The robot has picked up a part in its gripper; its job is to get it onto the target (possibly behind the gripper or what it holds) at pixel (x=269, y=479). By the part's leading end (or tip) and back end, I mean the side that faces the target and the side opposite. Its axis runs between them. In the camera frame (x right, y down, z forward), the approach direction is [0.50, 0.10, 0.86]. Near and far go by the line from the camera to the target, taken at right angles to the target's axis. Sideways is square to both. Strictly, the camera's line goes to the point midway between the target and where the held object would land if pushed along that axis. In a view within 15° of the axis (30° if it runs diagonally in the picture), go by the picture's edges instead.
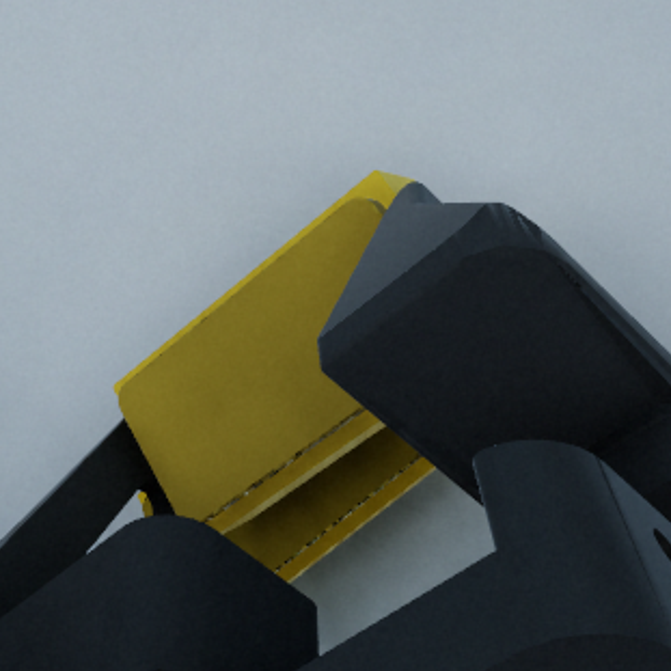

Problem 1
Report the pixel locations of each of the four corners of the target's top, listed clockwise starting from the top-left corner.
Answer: (134, 504), (336, 325), (431, 450), (206, 628)
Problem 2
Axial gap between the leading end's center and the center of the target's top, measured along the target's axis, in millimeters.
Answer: 2.4 mm
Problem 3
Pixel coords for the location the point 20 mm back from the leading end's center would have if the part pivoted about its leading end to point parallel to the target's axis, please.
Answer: (280, 364)
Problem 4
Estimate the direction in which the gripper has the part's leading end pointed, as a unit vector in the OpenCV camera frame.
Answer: [0.49, 0.09, 0.87]
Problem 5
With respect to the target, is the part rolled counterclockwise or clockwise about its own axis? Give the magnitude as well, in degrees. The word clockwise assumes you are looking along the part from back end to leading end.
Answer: clockwise, 4°
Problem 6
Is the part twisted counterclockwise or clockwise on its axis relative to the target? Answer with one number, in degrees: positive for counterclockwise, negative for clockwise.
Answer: -4
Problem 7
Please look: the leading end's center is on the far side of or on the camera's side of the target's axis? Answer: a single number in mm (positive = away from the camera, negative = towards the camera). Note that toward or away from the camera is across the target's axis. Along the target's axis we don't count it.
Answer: -21.5
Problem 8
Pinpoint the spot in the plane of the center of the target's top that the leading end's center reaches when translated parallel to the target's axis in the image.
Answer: (335, 352)
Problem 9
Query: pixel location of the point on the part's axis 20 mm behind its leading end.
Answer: (281, 365)
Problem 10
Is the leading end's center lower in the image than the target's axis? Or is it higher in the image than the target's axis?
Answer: higher
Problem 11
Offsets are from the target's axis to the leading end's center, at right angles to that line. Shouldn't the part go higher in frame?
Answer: No
